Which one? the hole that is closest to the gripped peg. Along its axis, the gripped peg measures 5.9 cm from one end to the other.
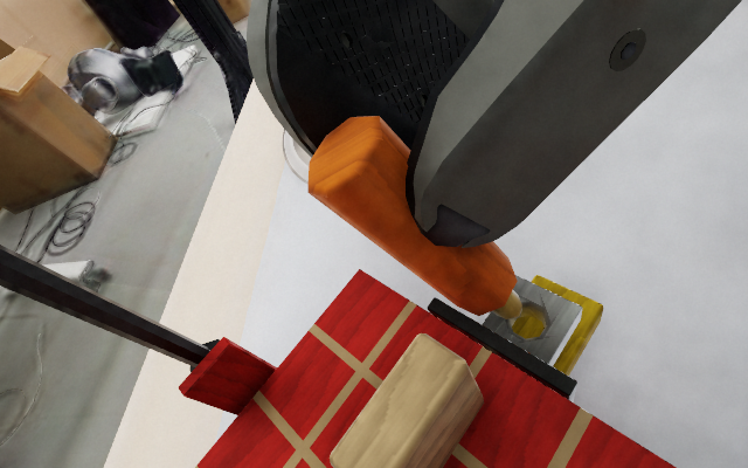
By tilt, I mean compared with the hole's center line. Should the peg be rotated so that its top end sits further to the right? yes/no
yes
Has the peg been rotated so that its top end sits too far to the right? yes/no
no
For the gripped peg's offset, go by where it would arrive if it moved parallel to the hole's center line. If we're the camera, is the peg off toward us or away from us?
away from us
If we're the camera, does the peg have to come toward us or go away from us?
toward us
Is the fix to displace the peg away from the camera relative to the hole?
No
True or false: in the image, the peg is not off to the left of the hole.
False
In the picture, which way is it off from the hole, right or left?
left
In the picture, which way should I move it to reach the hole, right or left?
right
